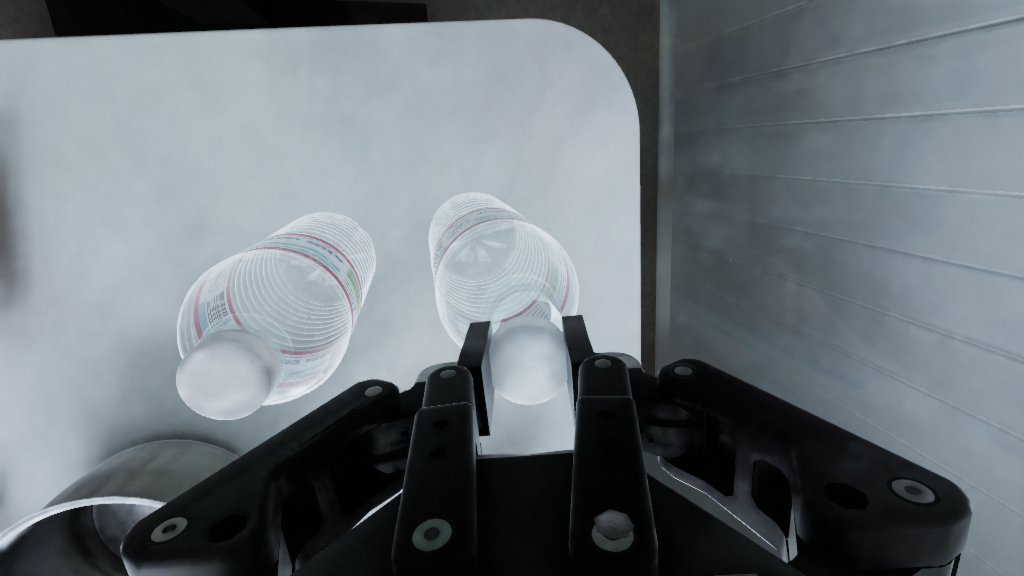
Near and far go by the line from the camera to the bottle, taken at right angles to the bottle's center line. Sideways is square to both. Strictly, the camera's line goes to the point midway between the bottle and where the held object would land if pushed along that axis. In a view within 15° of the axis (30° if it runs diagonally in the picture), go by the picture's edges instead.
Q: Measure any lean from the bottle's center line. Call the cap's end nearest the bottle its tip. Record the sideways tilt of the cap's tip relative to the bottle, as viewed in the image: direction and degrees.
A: Right, 8.8°
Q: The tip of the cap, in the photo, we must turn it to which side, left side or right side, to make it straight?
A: left
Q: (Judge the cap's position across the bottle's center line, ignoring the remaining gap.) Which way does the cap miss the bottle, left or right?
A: left
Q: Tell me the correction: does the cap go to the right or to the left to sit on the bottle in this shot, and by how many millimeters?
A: To the right, 4.8 millimeters
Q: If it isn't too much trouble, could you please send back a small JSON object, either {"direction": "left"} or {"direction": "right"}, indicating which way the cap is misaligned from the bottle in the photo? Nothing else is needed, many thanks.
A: {"direction": "left"}
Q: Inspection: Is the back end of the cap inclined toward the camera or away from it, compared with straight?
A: The back end is inclined 10.8° toward the camera.
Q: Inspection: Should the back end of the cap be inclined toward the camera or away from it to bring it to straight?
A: The back end should be inclined 10.8° away from the camera.
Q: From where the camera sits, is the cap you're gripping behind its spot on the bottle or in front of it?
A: Behind
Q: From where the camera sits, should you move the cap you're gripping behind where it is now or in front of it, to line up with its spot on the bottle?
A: In front
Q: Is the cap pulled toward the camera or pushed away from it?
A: pushed
